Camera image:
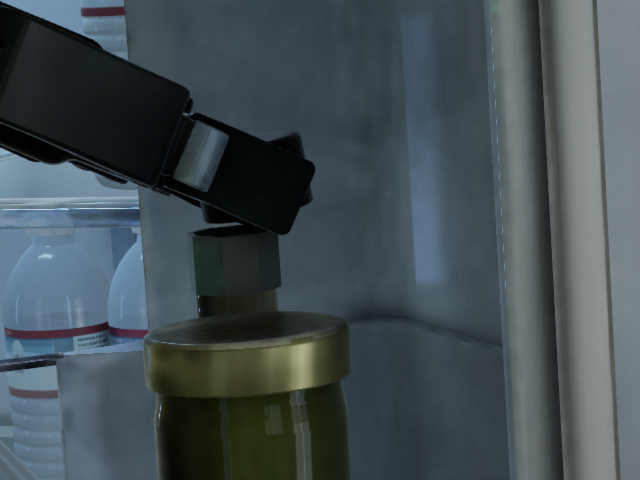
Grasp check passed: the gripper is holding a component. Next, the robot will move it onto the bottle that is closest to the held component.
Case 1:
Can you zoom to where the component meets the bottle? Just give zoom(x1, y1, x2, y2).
zoom(140, 60, 380, 300)
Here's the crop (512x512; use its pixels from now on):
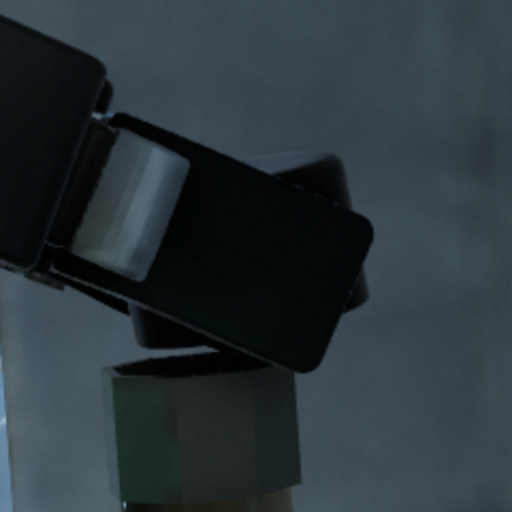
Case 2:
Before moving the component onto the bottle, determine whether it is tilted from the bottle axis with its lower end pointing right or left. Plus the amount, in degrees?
right, 7.3°
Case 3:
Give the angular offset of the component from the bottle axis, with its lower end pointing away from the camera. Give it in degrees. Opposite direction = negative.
+1.4
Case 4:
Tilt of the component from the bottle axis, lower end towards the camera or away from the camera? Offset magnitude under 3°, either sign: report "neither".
neither
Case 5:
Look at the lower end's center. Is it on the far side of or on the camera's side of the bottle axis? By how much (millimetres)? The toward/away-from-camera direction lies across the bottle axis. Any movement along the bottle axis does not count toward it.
Can't tell exactly from this view: somewhere between 8 mm to the camera's side and 3 mm to the far side. I'd look again from closer, or from another side.
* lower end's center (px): (253, 323)
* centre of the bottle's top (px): (196, 363)
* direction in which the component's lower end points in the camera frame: [0.18, 0.97, 0.14]
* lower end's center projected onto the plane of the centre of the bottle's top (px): (255, 359)
